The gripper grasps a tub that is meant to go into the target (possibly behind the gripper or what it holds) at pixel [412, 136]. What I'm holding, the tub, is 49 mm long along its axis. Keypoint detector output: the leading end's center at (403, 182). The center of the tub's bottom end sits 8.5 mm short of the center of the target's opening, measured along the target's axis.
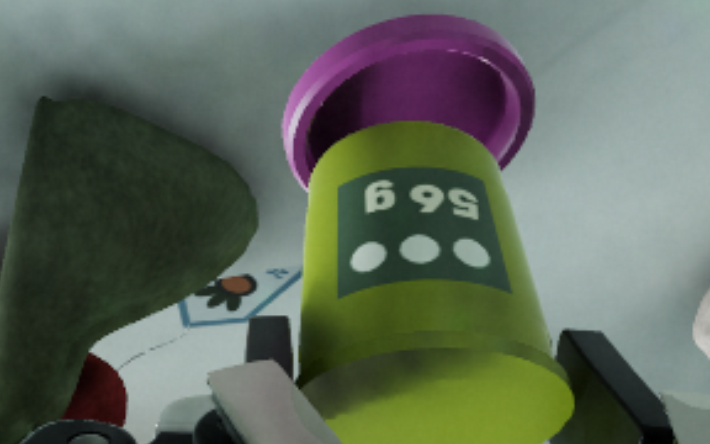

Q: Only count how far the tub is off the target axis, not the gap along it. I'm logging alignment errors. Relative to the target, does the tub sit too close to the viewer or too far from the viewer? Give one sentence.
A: It sits too far from the viewer.

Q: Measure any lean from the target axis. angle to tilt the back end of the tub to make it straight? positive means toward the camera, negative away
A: +2°

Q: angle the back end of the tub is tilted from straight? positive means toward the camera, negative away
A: -2°

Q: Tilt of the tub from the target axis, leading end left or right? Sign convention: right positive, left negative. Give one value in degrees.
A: 10

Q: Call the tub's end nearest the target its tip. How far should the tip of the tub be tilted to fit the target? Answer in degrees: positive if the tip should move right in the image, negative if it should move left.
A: -10°

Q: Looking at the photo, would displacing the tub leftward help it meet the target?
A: No

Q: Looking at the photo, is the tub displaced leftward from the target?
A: Yes
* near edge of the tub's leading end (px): (383, 120)
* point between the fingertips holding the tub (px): (418, 365)
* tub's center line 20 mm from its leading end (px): (409, 268)
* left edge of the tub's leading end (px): (311, 198)
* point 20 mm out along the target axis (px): (436, 212)
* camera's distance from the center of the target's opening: 19.3 cm
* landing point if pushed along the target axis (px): (394, 151)
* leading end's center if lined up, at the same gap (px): (422, 167)
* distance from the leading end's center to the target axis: 5.0 mm
